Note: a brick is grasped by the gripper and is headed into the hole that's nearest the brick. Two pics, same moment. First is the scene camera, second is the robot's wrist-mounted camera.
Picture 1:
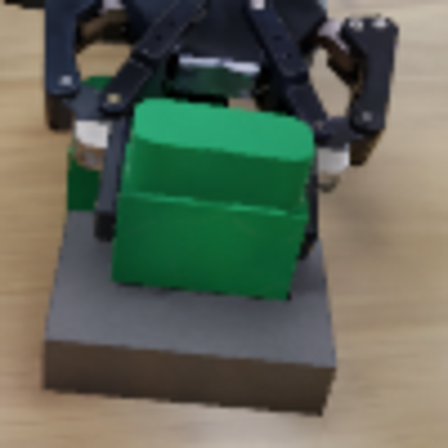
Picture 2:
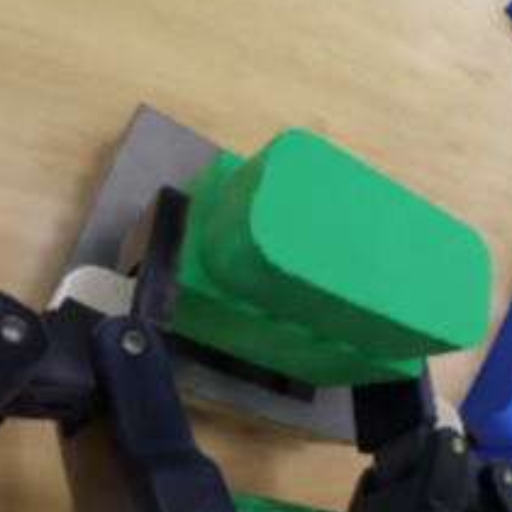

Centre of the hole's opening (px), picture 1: [202, 263]
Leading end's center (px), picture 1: [199, 263]
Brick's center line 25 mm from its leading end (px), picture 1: [209, 208]
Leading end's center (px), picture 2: [246, 301]
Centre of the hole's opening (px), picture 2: [232, 314]
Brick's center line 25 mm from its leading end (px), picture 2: [297, 283]
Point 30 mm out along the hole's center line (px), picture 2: [293, 295]
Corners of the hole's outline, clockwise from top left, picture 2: [147, 211], [335, 302], [312, 404], [102, 322]
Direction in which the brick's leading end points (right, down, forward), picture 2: [-0.46, 0.44, 0.78]
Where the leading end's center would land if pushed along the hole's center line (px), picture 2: [241, 303]
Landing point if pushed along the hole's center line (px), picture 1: [198, 269]
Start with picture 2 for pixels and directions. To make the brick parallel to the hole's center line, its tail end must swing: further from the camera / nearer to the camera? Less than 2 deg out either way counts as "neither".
neither
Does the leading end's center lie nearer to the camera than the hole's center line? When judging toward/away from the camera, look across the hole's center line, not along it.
No
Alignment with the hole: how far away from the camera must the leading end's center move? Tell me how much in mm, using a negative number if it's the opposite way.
-3.6
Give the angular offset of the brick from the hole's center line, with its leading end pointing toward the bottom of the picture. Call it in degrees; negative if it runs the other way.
0
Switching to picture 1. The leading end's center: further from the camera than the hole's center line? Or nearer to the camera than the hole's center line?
Nearer
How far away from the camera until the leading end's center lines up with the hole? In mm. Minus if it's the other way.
4.1
